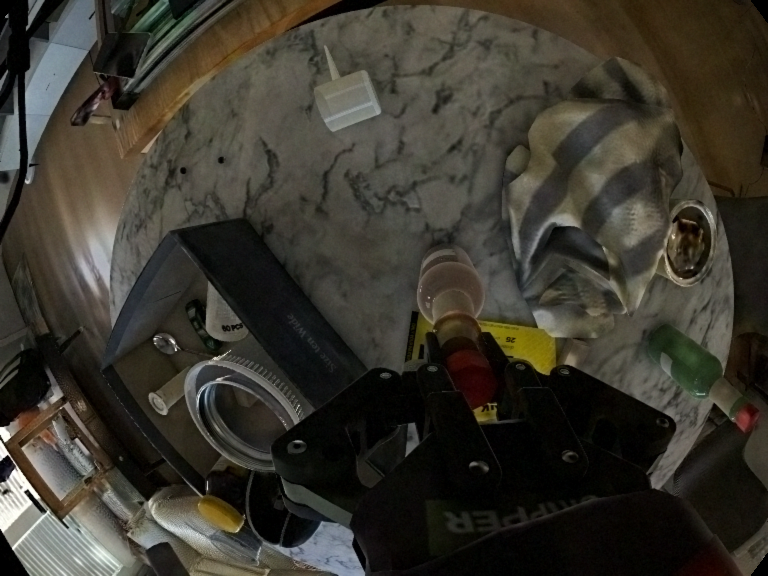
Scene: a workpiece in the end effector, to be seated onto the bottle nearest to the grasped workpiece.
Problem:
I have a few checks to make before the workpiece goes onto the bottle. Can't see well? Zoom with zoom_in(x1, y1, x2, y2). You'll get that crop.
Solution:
zoom_in(420, 310, 540, 430)
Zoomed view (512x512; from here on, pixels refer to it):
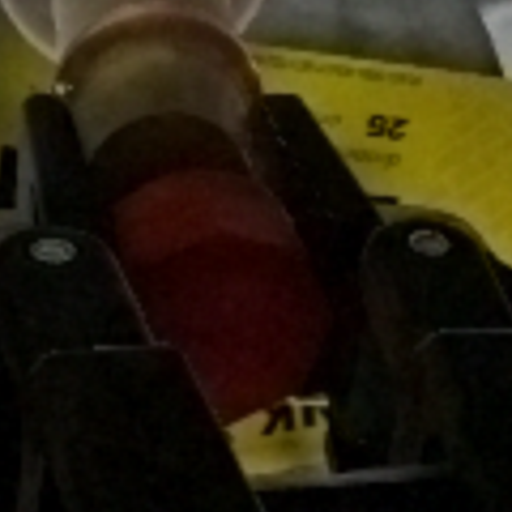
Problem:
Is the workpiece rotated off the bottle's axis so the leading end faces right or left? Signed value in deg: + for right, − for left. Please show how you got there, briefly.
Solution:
Leading end at [192, 264]
10 mm back along its center line: [210, 312]
If it were straight, that would be at [199, 315]
The difference has a component of 11.7 px right
At about 9.69 px/mm, that's 11.7 / 9.69 = 1.2 mm
Its rear end leans asin(1.2 / 10) = 7° that way, so its leading end points left
=> -7
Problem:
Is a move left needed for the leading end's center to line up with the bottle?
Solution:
yes
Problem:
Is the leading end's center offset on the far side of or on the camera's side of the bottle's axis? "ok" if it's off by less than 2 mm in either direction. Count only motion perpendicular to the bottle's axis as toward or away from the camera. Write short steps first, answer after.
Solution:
Leading end at [192, 264], bottle at [166, 188]
Gap along the axis ≈ 1.7 mm
Pushed straight on, it lands at [191, 256]
Its miss has a component of 71.4 px away from the camera
Scale that way ≈ 7.88 px/mm
Offset = 71.4 / 7.88 = 9.1 mm
=> far side
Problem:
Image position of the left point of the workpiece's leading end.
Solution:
[86, 287]
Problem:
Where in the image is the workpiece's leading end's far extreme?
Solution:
[203, 352]
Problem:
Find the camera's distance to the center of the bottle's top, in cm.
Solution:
14.9 cm
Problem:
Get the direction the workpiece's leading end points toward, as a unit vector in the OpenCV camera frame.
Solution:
[0.04, -0.26, 0.97]
